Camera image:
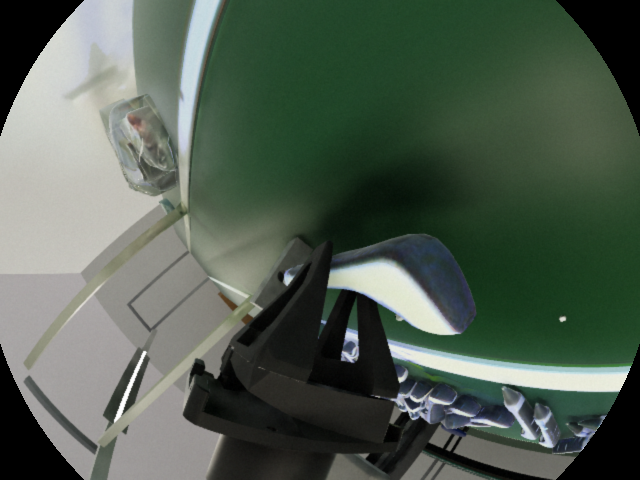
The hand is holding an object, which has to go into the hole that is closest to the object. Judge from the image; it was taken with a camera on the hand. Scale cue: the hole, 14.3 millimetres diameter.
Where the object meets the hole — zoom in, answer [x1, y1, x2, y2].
[220, 230, 320, 330]
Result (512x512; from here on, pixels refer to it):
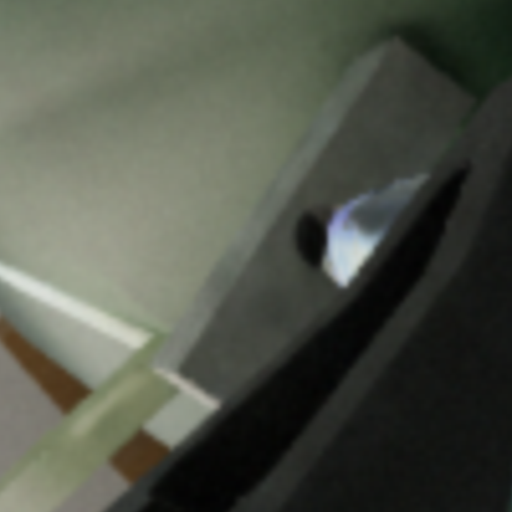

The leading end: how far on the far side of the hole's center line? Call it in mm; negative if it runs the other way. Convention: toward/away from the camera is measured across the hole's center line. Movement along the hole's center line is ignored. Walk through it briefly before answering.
Leading end at (330, 261), hole at (326, 236)
Gap along the axis ≈ 20.3 mm
Pushed straight in, it lands at (299, 264)
Its miss has a component of 30.7 px toward the camera
Scale that way ≈ 4.44 px/mm
Offset = 30.7 / 4.44 = 6.9 mm
Answer: -6.9

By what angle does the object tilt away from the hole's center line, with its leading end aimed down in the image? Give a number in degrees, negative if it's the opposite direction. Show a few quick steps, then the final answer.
Leading end at (330, 261)
10 mm back along its center line: (346, 259)
If it were straight, that would be at (347, 259)
The difference has a component of 0.6 px up in the image
At about 5.3 px/mm, that's 0.6 / 5.3 = 0.1 mm
Its rear end leans asin(0.1 / 10) = 1° that way, so its leading end points down in the image
Answer: 1
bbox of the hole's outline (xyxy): [294, 202, 358, 270]
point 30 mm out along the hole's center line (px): (377, 228)
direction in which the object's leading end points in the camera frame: [-0.43, 0.20, 0.88]
